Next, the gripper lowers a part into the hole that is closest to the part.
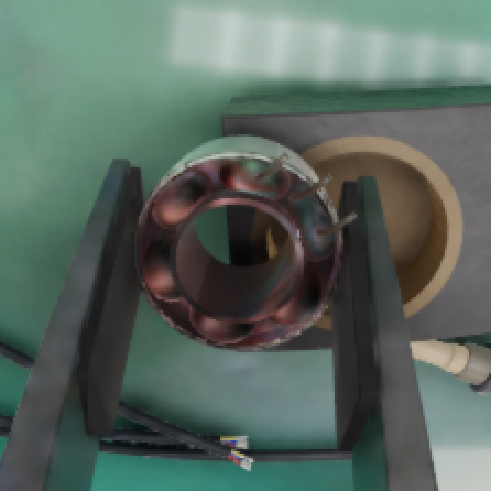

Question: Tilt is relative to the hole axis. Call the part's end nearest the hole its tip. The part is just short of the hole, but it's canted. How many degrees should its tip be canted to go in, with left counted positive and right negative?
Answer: -2°
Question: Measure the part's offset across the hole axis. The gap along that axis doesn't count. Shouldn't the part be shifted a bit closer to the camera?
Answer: No
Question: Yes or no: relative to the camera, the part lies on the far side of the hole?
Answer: No
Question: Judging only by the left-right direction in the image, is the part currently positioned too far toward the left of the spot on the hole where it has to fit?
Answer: Yes
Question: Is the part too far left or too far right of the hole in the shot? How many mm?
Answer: Left, 30 mm
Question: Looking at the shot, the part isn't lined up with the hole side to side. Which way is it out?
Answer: Left
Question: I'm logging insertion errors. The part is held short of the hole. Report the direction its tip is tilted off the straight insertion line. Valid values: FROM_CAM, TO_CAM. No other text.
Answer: FROM_CAM
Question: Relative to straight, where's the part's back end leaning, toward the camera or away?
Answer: It's leaning toward the camera.
